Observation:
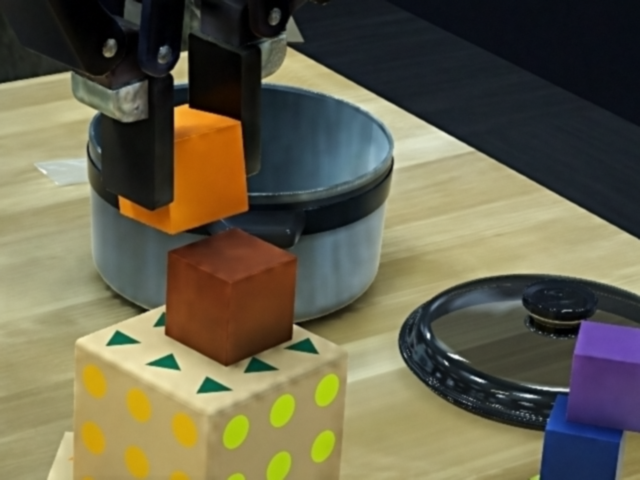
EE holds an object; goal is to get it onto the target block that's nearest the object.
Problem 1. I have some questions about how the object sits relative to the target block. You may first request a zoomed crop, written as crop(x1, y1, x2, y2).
crop(10, 20, 400, 410)
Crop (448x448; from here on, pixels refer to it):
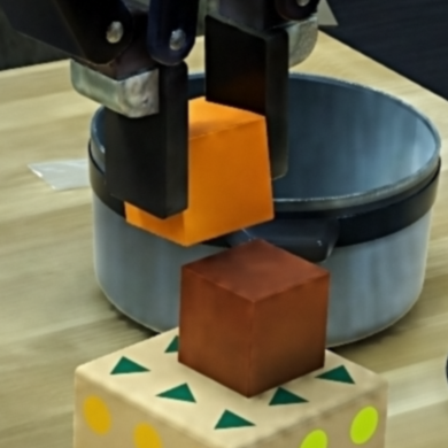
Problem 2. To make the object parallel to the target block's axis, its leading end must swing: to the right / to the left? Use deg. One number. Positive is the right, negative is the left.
-7
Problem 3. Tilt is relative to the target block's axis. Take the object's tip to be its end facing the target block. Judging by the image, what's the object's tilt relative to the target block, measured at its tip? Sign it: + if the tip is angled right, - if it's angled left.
7°
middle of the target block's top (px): [255, 268]
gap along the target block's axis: 8.3 mm
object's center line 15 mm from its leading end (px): [194, 160]
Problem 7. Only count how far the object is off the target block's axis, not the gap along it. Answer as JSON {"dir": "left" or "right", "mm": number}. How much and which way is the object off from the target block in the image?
{"dir": "left", "mm": 13.5}
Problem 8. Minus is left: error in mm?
-13.5 mm
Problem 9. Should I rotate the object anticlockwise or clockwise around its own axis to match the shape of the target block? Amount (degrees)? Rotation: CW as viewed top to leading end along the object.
8 degrees anticlockwise
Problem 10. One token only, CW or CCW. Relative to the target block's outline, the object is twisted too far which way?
CW
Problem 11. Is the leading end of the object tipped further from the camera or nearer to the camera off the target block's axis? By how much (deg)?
5 degrees nearer
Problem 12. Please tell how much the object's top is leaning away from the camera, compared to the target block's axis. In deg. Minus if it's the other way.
5
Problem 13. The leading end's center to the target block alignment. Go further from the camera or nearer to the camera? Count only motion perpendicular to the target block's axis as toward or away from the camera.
nearer
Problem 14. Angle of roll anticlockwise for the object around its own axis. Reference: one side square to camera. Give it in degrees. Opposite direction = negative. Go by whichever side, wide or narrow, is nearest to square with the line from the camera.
33
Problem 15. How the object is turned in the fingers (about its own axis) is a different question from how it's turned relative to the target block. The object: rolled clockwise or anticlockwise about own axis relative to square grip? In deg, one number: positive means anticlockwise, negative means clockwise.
-7
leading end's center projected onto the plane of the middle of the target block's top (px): [199, 253]
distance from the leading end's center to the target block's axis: 15.3 mm
